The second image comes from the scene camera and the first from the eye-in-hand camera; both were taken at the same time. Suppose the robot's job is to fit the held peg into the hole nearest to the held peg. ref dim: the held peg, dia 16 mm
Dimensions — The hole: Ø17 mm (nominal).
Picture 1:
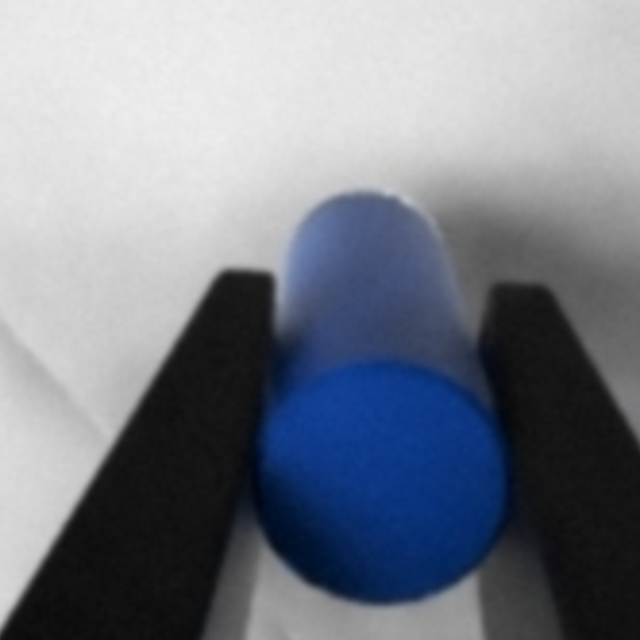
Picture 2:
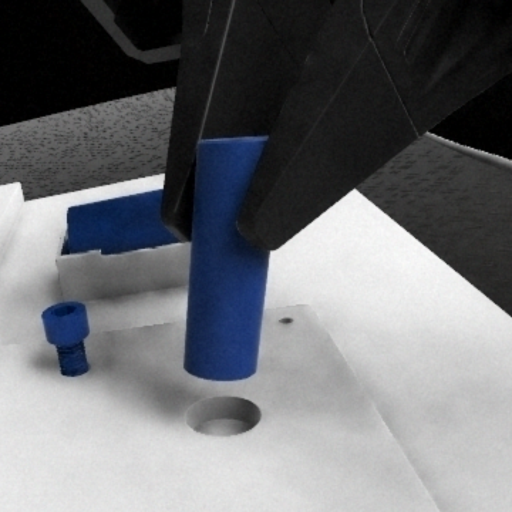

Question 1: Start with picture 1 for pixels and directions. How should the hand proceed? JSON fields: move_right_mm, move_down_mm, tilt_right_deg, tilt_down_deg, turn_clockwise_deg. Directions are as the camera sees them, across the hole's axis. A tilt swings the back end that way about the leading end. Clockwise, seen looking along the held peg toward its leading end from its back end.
{"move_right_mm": 0.3, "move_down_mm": 0.5, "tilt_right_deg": 0, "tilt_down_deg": -12, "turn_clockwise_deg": 0}
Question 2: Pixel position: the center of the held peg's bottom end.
(366, 272)
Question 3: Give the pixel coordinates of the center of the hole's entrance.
(367, 269)
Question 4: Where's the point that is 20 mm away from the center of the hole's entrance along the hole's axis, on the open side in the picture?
(370, 281)
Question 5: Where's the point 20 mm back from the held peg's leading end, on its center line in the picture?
(371, 336)
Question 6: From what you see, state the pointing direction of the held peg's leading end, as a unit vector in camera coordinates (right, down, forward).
[0.01, -0.16, 0.99]
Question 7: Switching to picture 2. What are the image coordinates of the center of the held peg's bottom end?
(219, 369)
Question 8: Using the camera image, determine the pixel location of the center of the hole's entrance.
(222, 414)
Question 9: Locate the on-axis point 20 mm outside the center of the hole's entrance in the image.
(218, 342)
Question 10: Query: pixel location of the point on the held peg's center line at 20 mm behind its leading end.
(226, 283)
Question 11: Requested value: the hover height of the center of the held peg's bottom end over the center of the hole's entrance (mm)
13.1
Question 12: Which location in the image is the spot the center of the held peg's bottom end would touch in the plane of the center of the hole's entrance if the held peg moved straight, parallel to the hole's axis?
(221, 416)
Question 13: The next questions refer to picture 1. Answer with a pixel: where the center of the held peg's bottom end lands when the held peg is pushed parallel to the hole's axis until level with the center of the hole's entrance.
(365, 265)
